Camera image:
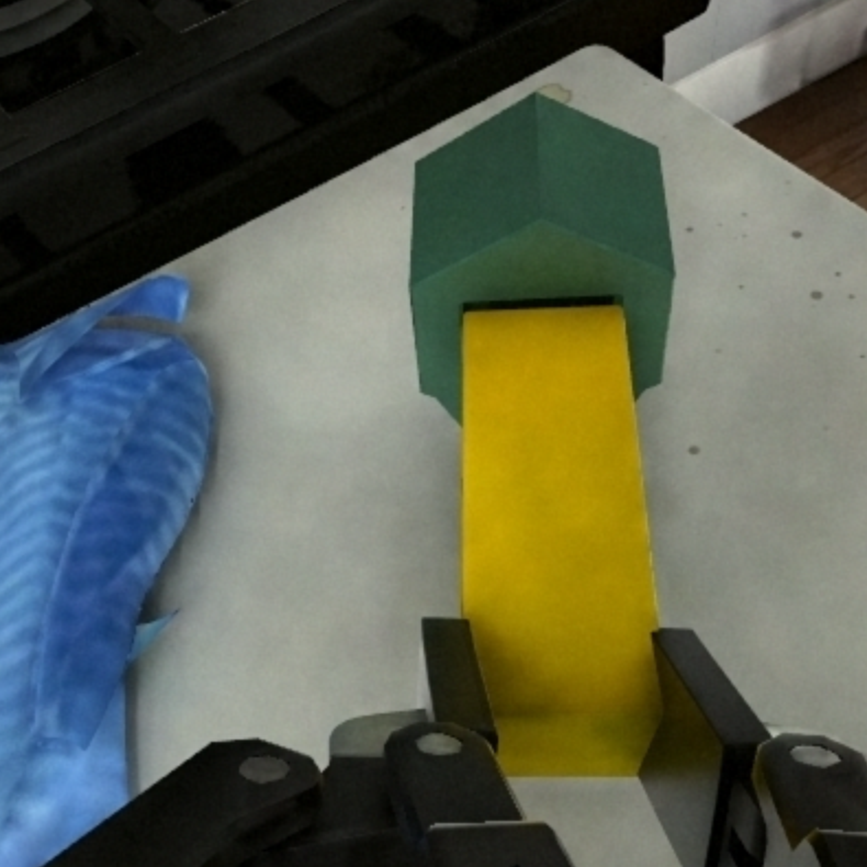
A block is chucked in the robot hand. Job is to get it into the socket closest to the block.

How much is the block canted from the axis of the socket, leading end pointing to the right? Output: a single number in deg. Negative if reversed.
0

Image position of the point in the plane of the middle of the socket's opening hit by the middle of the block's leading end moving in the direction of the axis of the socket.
(541, 337)

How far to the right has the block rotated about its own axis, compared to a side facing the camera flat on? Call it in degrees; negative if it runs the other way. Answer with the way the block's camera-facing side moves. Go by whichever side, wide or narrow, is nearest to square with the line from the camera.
+3

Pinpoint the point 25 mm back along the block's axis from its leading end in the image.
(546, 446)

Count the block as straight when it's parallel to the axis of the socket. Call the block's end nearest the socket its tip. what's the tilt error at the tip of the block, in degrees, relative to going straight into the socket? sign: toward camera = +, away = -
-3°

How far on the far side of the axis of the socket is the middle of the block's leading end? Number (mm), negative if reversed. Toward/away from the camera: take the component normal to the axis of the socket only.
-0.3

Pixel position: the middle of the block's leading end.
(541, 345)

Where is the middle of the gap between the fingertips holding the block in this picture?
(549, 688)

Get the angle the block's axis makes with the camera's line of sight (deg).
42

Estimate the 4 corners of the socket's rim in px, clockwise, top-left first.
(458, 302), (623, 294), (617, 373), (463, 379)

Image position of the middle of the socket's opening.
(540, 338)

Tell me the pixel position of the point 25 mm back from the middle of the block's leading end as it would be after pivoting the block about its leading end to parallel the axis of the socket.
(545, 450)

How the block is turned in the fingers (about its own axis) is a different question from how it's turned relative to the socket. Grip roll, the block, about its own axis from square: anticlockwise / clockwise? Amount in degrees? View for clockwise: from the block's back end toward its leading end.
8° anticlockwise

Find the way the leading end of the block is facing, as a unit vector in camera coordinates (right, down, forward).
[0.05, -0.80, 0.60]
